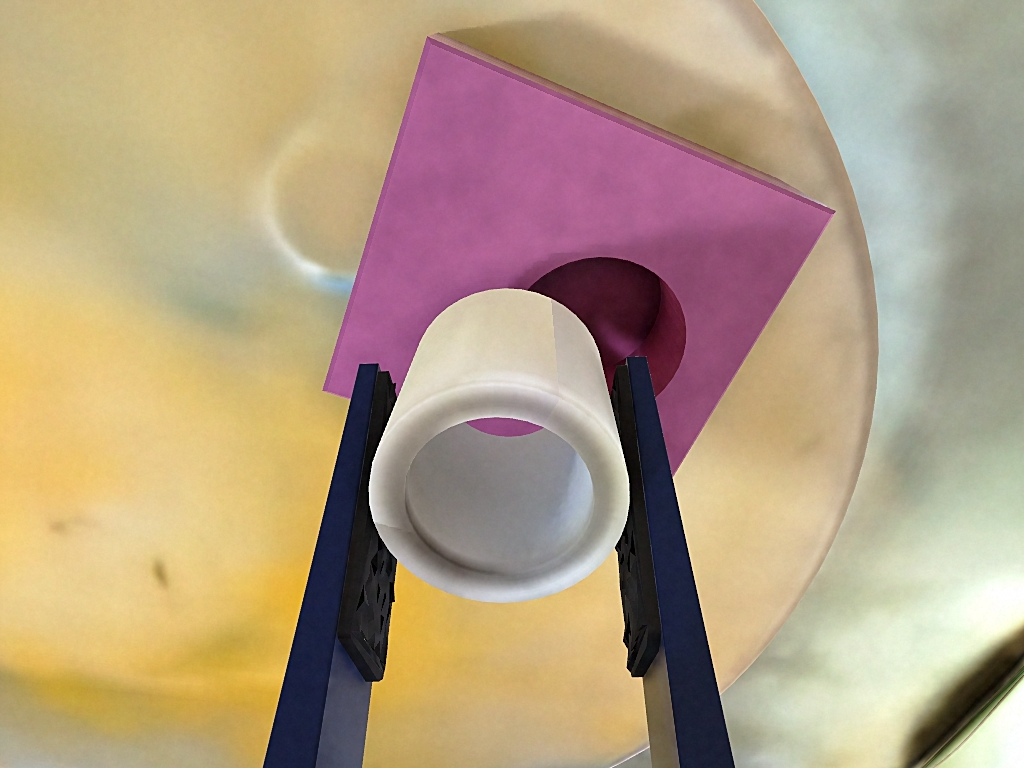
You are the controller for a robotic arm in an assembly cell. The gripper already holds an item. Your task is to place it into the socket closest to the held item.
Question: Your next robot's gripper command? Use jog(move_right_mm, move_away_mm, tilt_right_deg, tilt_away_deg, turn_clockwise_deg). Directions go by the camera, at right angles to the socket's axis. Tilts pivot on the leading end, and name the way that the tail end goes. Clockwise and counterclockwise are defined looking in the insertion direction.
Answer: jog(21.9, 6.3, 3, 4, 0)
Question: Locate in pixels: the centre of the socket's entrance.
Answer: (595, 344)
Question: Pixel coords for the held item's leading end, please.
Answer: (507, 377)
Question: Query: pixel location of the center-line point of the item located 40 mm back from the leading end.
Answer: (500, 476)
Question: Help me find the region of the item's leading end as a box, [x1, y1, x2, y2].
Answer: [414, 287, 601, 457]
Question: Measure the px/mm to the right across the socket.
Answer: 4.0
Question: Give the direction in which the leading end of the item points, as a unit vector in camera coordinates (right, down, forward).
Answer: [0.02, -0.43, 0.90]
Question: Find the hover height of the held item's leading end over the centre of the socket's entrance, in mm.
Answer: 20.4 mm
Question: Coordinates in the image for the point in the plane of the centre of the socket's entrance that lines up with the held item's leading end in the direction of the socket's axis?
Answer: (505, 339)
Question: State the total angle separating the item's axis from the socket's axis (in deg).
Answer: 4°
